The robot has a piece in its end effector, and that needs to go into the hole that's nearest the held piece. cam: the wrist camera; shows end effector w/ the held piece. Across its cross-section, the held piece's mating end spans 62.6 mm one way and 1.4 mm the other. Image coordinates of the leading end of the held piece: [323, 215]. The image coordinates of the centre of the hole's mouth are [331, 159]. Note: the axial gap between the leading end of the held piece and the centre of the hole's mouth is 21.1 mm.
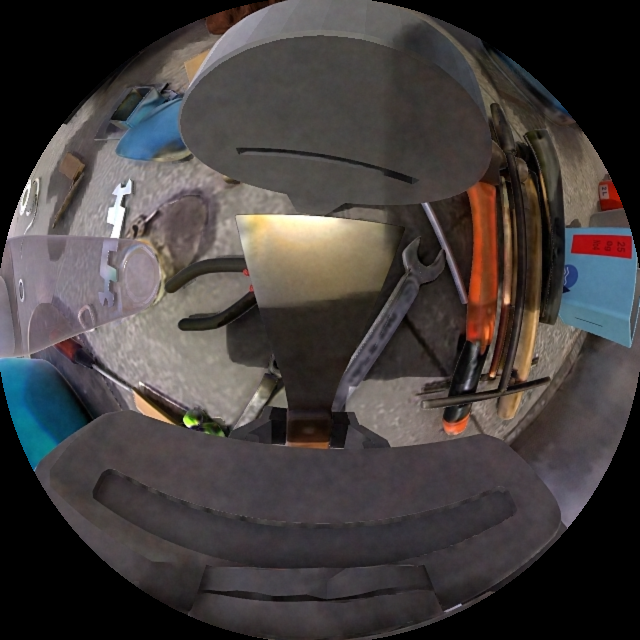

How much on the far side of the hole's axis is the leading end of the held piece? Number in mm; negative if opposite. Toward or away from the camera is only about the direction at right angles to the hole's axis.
4
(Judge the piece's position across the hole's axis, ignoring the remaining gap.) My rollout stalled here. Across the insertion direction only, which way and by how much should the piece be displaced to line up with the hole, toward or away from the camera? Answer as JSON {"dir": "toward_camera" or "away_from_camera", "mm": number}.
{"dir": "toward_camera", "mm": 4}
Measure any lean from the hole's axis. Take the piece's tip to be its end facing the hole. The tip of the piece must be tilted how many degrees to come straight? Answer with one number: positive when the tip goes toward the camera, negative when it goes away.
-13°
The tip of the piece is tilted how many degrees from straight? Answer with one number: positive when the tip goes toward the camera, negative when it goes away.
+13°
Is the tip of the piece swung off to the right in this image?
No.
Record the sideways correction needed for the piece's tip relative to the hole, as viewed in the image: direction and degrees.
Right, 3°
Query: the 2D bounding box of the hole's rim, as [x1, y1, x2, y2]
[235, 147, 420, 184]
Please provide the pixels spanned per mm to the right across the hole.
2.9
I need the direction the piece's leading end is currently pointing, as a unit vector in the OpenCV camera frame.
[0.07, -0.90, -0.43]
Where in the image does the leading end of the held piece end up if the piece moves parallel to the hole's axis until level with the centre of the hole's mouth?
[331, 163]
